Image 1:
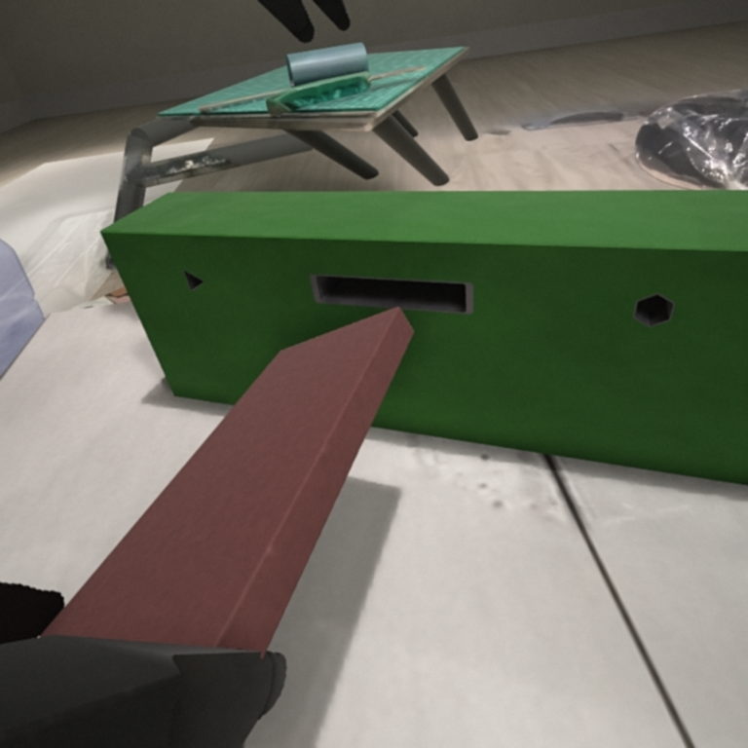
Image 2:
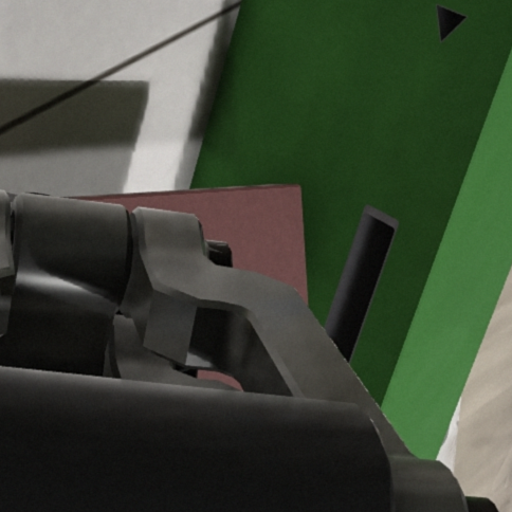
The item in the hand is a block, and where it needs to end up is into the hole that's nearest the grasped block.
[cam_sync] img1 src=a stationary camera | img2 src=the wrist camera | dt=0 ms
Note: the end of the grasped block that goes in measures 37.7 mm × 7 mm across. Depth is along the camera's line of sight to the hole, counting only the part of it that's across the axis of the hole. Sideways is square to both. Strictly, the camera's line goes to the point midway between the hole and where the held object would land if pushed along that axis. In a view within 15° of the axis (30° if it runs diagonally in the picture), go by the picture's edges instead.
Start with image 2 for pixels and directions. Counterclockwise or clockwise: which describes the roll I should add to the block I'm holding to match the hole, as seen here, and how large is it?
Clockwise, 25°.

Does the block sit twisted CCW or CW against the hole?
It sits twisted 25° CCW.

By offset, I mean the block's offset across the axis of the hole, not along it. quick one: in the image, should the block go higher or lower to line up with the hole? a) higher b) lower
b
